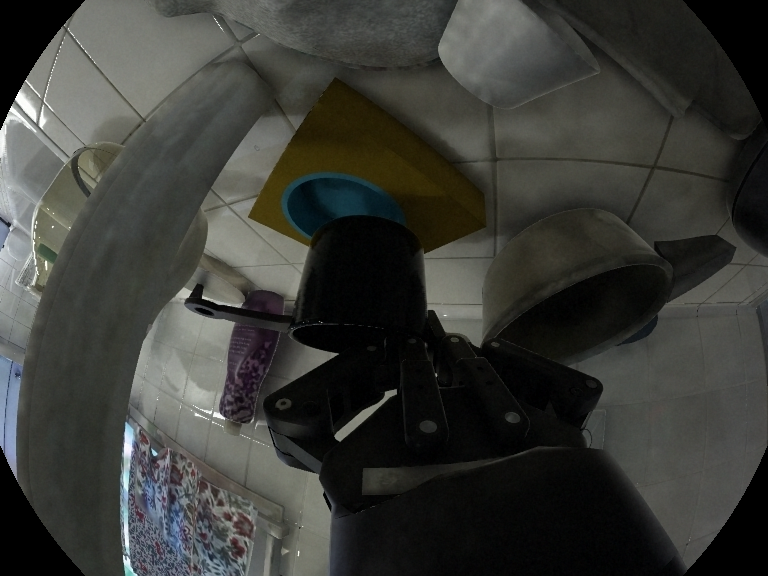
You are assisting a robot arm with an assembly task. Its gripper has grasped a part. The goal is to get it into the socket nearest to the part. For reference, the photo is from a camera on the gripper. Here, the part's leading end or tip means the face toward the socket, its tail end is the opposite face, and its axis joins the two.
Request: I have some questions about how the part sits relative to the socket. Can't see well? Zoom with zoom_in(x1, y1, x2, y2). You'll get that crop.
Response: zoom_in(220, 70, 500, 350)
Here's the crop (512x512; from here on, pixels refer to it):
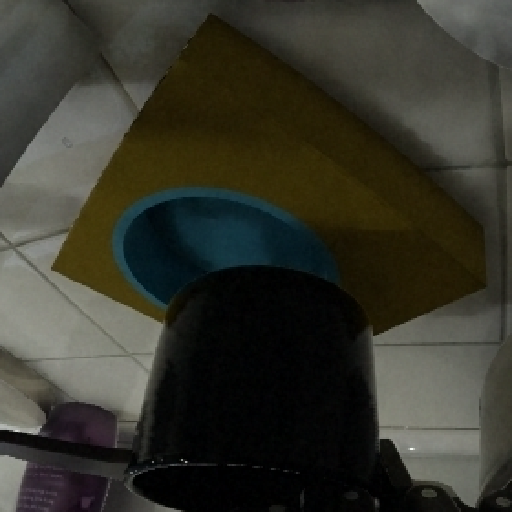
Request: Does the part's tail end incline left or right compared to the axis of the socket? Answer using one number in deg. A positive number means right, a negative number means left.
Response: 5
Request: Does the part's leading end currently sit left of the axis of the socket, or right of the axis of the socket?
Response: right
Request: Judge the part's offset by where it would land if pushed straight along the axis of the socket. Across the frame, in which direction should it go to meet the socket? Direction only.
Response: left
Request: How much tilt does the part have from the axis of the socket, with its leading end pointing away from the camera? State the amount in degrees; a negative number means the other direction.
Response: 1
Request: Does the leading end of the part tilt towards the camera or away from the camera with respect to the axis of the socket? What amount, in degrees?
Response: away, 1°
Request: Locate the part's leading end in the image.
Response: (269, 324)
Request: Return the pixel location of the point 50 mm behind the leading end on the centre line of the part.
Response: (255, 464)
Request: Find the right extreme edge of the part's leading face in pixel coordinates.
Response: (364, 341)
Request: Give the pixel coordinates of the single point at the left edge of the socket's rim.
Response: (123, 249)
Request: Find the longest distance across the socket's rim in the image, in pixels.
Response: 210 px
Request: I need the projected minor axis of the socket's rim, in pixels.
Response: 123 px
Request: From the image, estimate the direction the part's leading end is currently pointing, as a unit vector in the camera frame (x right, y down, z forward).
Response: [0.06, -0.91, 0.41]
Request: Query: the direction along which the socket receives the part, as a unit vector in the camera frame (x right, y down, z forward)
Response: [0.15, -0.90, 0.41]
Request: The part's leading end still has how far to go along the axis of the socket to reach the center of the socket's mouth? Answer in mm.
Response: 16.6 mm
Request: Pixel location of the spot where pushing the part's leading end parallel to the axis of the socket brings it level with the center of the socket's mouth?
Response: (277, 285)
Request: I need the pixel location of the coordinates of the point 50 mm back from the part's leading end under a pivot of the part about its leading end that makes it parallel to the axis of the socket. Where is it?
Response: (240, 462)
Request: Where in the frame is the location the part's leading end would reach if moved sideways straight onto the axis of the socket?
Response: (211, 310)
